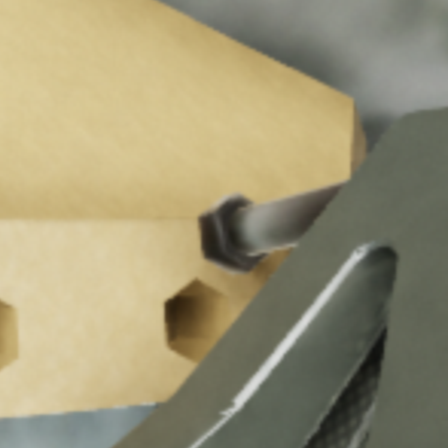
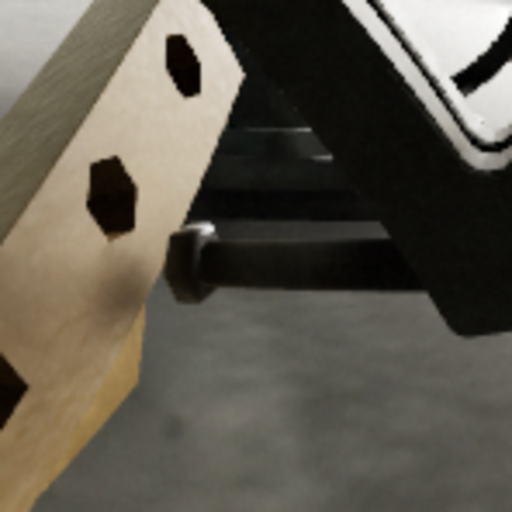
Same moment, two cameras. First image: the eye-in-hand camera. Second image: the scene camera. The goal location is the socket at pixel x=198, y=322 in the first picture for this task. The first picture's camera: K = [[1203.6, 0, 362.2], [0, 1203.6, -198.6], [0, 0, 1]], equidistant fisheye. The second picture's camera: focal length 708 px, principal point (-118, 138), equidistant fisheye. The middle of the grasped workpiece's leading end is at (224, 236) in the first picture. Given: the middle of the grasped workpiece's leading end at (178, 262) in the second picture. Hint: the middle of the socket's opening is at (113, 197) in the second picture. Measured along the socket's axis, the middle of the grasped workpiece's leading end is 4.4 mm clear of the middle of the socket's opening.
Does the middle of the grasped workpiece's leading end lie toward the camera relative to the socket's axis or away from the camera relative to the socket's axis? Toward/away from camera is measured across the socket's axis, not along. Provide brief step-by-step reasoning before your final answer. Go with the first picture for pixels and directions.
The first picture: leading end at (224, 236), socket at (198, 322)
The second picture: leading end at (178, 262), socket at (113, 197)
Let g be the gap along the axis, d the offset away from the first picture's camera, and s the offset downward in the first picture
s ≈ -10.1 mm
In the first picture it looks 2.6 mm out along the axis: 0.56 g + 0.83 d + 0.05 s = 2.6
In the second picture it looks 6.5 mm out along the axis: 0.8 g - 0.51 d - 0.33 s = 6.5
Solving: g = 4.4 mm, d = 0.7 mm
Answer: away

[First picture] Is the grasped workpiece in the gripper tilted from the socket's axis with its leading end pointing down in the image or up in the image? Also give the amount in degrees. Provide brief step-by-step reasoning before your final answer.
Leading end at (224, 236)
10 mm back along its center line: (280, 223)
If it were straight, that would be at (277, 234)
The difference has a component of 10.4 px up in the image
At about 9.03 px/mm, that's 10.4 / 9.03 = 1.2 mm
Its back end leans asin(1.2 / 10) = 7° that way, so its leading end points down in the image
Answer: down, 7°
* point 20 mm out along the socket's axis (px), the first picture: (307, 327)
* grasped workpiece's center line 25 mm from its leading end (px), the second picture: (385, 265)
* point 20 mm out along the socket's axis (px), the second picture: (267, 167)
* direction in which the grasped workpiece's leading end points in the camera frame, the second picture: [-0.59, 0.08, 0.80]
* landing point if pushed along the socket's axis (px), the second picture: (148, 266)
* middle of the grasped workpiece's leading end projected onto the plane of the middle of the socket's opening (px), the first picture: (202, 237)

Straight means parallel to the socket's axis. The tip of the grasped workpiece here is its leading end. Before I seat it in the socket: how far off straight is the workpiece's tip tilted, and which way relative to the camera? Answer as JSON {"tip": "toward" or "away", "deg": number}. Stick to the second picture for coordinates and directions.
{"tip": "toward", "deg": 2}

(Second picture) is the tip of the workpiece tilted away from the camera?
no

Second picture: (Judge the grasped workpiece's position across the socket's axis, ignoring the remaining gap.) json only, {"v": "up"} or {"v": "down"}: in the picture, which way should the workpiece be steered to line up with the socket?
{"v": "up"}

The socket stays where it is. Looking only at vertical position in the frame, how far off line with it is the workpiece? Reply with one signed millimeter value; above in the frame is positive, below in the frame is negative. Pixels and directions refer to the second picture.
-8.6 mm
